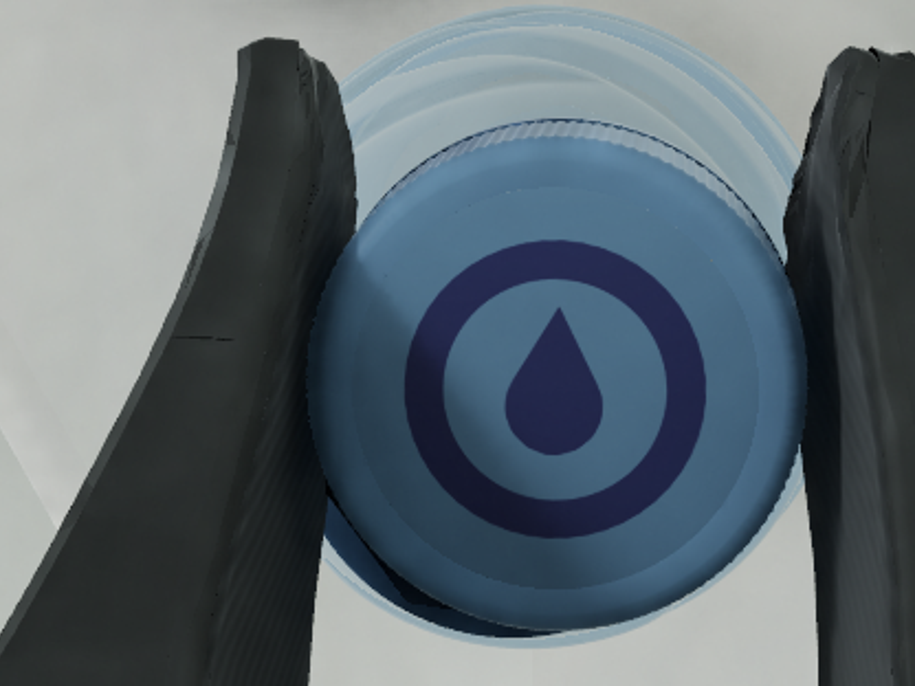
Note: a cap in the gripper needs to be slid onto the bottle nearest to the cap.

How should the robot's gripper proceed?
Tilt the cap's back end 3 degrees up in the image, pivoting on its leading end. Shift the cap 4 mm left and 7 mm down in the image. Then push it straight on.
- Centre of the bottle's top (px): (502, 443)
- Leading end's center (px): (563, 351)
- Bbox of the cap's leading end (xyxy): [330, 117, 798, 581]
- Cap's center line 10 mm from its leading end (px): (557, 379)
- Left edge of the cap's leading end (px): (328, 350)
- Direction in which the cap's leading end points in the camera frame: [0.04, -0.09, 1.00]
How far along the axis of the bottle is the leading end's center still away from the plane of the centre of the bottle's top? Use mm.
Can't tell exactly from nearly end-on: about 0 to 11 mm. A side view would settle it.
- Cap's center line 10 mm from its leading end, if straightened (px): (560, 372)
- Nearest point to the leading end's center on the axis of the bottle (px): (500, 451)
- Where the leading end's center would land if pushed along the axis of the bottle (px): (564, 345)
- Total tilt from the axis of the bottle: 3 degrees
